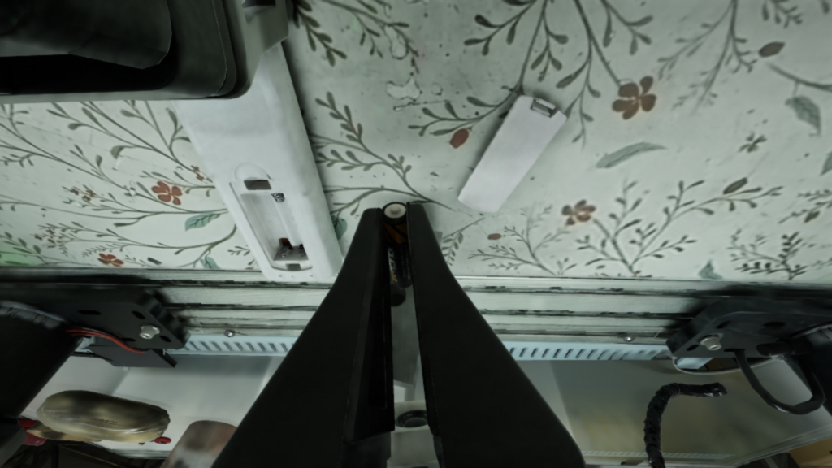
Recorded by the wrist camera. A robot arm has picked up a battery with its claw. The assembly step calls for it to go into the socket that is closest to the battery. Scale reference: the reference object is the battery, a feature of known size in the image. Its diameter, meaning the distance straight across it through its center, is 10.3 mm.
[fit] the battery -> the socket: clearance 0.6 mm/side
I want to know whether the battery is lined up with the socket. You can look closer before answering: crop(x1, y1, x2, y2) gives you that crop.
crop(370, 210, 500, 340)
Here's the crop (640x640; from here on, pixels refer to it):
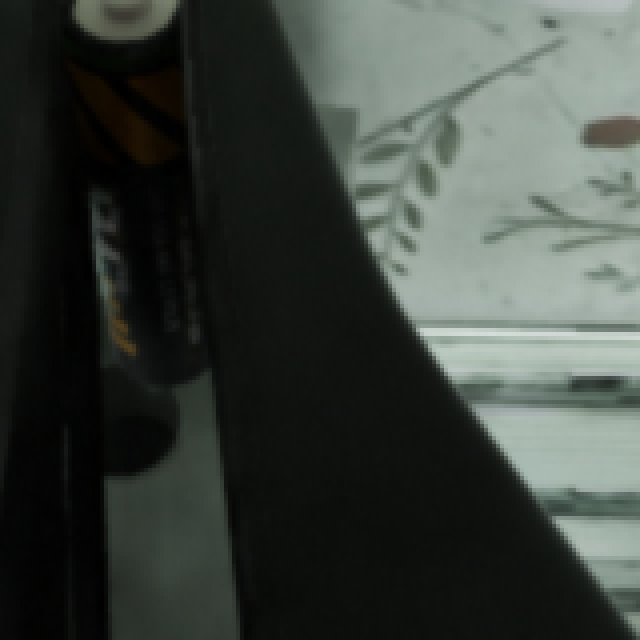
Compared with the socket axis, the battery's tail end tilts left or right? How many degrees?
2° right
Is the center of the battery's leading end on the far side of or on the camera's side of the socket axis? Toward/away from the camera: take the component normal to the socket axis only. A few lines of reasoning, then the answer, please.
Leading end at (168, 344), socket at (120, 419)
Gap along the axis ≈ 9.2 mm
Pushed straight in, it lands at (174, 383)
Its miss has a component of 23.1 px away from the camera
Scale that way ≈ 9.57 px/mm
Offset = 23.1 / 9.57 = 2.4 mm
=> Far side
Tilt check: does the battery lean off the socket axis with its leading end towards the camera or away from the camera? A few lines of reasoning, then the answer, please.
If it were straight, the battery would be seen about 25° from end-on
It's seen about 34° from end-on
Its tail end leans 34 - 25 = 9° away from the camera, so its leading end points towards the camera
=> Towards
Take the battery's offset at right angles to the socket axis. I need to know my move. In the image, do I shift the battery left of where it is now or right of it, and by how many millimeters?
Left of it, 5.8 mm
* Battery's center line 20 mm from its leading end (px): (151, 209)
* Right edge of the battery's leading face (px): (222, 332)
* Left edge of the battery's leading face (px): (113, 355)
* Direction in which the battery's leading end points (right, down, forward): [0.04, 0.67, 0.74]
